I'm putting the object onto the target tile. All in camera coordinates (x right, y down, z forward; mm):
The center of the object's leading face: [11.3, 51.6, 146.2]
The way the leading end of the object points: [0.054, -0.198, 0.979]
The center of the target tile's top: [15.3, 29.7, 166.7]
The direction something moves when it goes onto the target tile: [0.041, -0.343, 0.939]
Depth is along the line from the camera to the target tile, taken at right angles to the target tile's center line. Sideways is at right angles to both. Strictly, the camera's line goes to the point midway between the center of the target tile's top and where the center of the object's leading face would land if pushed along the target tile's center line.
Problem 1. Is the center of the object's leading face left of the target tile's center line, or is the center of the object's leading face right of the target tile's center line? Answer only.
left

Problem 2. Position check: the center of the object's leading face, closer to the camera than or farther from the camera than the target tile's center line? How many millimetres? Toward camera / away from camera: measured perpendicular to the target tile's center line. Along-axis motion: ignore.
13 mm farther

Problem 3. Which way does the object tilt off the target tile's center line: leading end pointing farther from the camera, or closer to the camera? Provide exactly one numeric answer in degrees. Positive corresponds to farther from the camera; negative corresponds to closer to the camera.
+9
